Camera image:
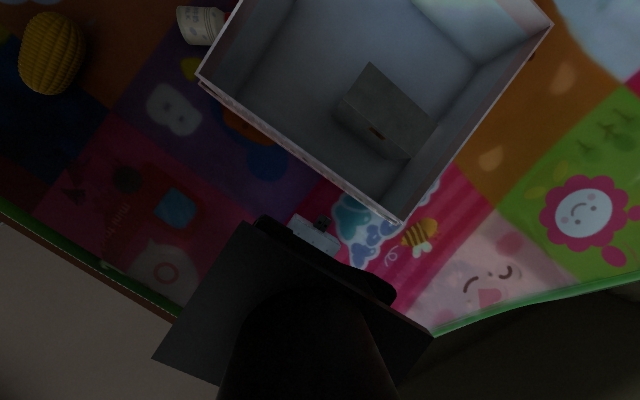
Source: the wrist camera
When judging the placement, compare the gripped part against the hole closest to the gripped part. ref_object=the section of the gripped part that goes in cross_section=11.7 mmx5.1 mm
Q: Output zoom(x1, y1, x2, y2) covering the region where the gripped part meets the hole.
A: zoom(260, 110, 420, 270)
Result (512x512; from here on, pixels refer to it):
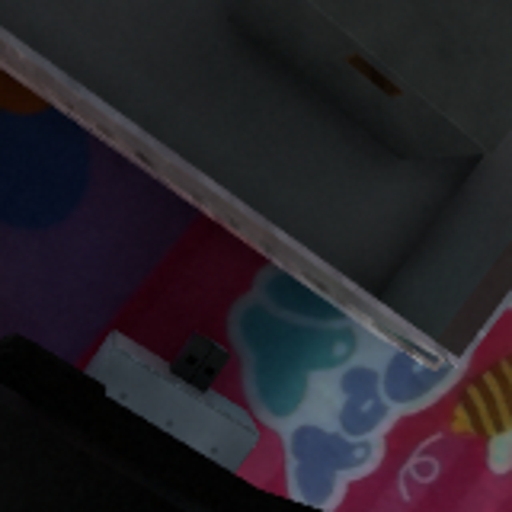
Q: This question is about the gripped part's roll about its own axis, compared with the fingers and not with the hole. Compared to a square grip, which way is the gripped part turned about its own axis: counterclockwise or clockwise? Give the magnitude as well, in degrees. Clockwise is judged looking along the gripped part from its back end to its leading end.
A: Hard to tell from this view: probably between 23° clockwise and 12° counterclockwise. I'd look again from closer, or from another side.
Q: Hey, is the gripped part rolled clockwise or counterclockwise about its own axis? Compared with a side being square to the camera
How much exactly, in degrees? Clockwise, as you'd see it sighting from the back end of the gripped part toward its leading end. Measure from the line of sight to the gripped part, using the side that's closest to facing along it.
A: Hard to tell from this view: probably between 25° clockwise and 10° counterclockwise. A closer look or another angle would help.
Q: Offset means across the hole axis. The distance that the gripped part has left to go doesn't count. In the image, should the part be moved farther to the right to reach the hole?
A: No
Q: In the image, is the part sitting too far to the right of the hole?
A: Yes
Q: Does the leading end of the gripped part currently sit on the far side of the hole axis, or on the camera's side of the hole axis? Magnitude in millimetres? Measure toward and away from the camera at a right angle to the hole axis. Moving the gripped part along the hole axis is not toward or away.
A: Hard to tell from this view: somewhere between 2 mm to the camera's side and 9 mm to the far side. A closer look or another angle would help.
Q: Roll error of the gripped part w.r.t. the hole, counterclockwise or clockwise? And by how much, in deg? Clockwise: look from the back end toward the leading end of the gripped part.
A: Hard to tell from this view: probably between 21° clockwise and 14° counterclockwise. A closer look or another angle would help.
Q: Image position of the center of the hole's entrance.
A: (373, 75)
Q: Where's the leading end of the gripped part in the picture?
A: (213, 342)
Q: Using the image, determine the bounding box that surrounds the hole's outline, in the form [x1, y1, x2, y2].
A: [346, 54, 401, 95]
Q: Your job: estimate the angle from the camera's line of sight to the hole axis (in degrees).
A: 71°
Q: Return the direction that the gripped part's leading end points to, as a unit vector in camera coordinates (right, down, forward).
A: [0.56, -0.82, -0.08]
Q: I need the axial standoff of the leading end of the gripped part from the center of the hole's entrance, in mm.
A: 83 mm
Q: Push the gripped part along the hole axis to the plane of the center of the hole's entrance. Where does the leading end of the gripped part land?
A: (397, 91)
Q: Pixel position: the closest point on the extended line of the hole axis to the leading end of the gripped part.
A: (191, 326)
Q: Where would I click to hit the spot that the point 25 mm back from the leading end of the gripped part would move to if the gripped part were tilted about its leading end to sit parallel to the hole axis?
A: (159, 415)
